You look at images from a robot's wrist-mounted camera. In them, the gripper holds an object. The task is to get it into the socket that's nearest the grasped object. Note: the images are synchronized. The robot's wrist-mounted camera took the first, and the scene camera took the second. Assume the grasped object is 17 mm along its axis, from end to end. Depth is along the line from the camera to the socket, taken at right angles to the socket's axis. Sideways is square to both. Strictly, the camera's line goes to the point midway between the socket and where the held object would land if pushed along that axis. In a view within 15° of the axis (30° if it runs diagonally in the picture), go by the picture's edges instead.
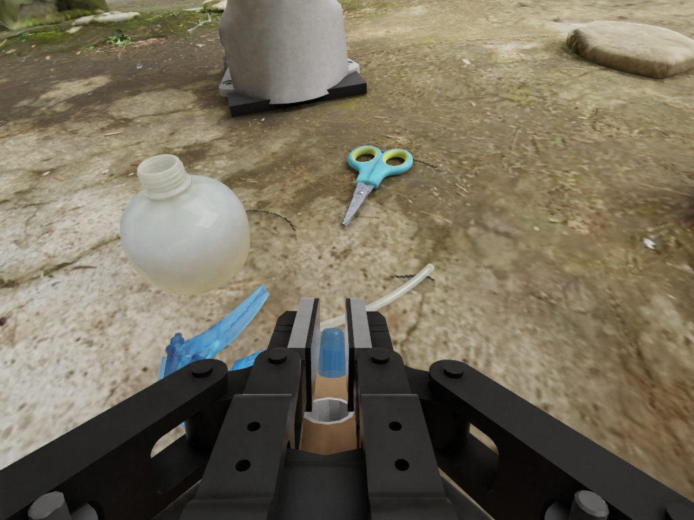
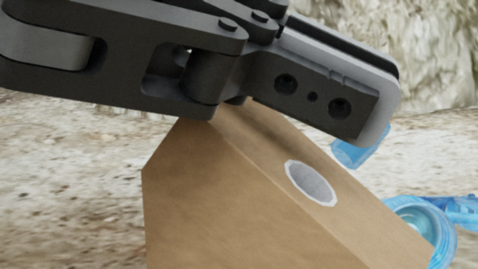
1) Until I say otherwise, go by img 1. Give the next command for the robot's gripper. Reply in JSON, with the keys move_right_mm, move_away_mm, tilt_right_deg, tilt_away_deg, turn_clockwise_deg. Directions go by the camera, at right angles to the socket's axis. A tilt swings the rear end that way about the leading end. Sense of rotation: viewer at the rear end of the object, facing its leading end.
{"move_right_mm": -1.6, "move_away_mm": -2.0, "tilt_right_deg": -1, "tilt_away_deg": -4, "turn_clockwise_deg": 0}
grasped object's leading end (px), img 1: (332, 373)
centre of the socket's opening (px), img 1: (328, 410)
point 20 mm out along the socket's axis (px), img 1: (327, 360)
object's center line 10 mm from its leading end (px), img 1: (332, 347)
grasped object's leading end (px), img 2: (343, 156)
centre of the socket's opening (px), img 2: (310, 182)
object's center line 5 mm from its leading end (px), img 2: (354, 146)
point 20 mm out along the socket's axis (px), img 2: (350, 136)
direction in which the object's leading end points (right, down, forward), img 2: [-0.61, 0.67, 0.41]
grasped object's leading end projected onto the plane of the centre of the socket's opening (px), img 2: (315, 188)
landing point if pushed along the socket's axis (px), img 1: (332, 407)
